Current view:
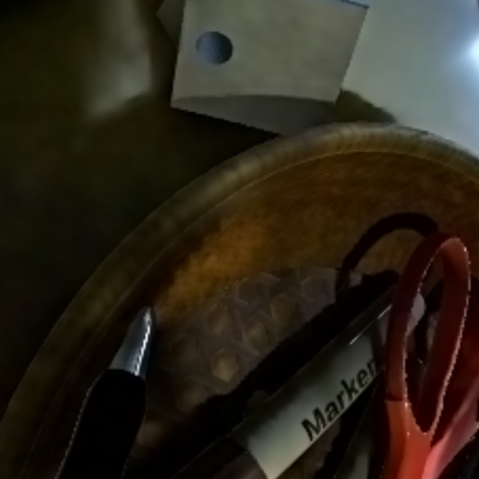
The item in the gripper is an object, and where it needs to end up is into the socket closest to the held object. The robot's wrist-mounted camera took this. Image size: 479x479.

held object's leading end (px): (148, 310)
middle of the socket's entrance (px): (214, 48)
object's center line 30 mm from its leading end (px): (99, 450)
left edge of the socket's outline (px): (196, 42)
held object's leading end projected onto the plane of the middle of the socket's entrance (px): (219, 65)
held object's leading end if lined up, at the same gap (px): (139, 290)

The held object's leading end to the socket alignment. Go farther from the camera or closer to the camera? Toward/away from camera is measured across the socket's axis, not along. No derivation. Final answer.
closer

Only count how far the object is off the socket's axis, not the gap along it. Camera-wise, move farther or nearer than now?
Nearer
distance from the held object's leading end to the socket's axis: 6.1 mm
